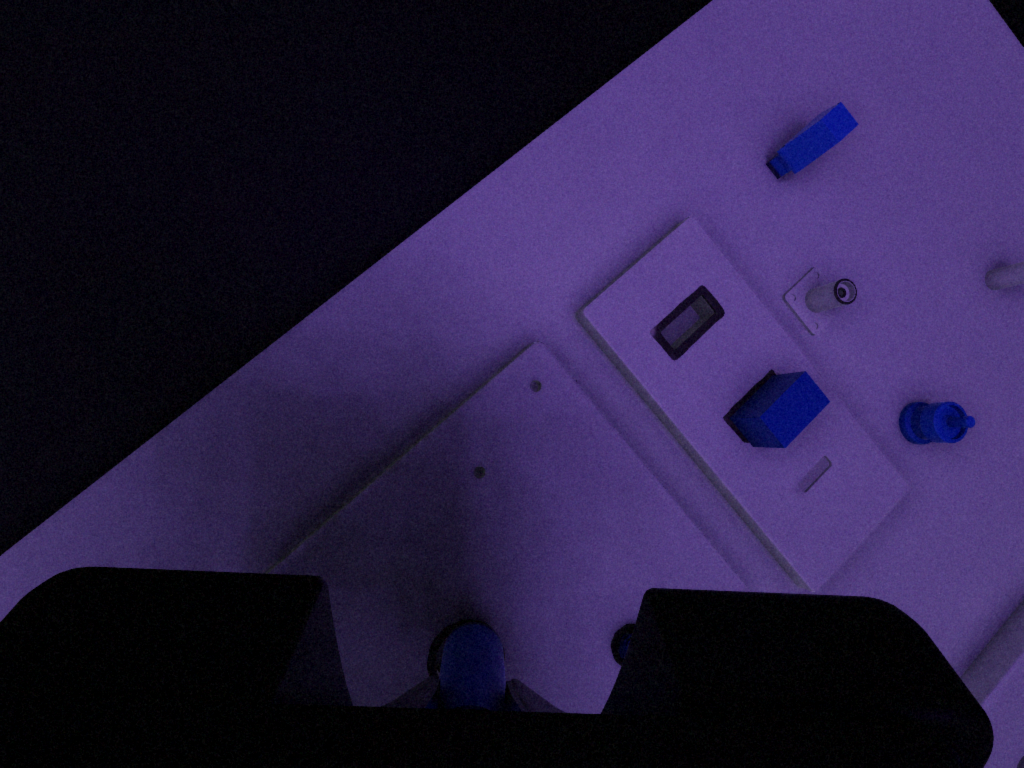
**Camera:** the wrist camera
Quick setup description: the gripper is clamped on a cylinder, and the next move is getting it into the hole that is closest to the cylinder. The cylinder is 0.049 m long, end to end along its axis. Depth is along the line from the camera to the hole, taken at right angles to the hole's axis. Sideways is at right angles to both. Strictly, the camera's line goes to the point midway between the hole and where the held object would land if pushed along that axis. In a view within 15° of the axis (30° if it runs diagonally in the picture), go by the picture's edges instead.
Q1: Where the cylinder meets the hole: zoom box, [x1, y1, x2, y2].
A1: [380, 540, 590, 750]
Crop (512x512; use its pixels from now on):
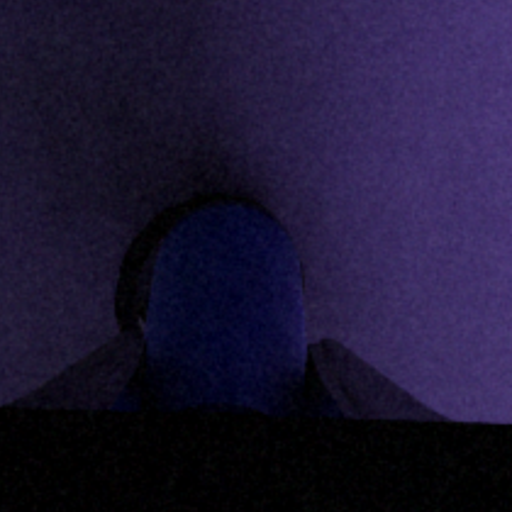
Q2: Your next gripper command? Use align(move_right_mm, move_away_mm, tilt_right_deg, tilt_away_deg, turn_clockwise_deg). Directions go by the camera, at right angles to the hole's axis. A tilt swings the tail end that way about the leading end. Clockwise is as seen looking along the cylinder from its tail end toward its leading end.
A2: align(-2.8, 4.0, 10, 1, 0)
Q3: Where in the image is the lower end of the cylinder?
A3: (227, 271)
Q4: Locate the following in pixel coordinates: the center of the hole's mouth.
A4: (210, 293)
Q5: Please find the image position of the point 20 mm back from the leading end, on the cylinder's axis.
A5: (224, 348)
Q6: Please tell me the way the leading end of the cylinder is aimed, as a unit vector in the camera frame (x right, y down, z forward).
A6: [-0.04, 0.01, 1.00]
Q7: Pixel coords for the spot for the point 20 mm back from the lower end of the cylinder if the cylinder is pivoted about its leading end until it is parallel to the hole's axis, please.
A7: (259, 333)
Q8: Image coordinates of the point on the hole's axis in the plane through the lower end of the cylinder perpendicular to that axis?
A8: (220, 316)
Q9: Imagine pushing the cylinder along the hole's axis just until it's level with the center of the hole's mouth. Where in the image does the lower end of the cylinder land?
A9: (217, 250)
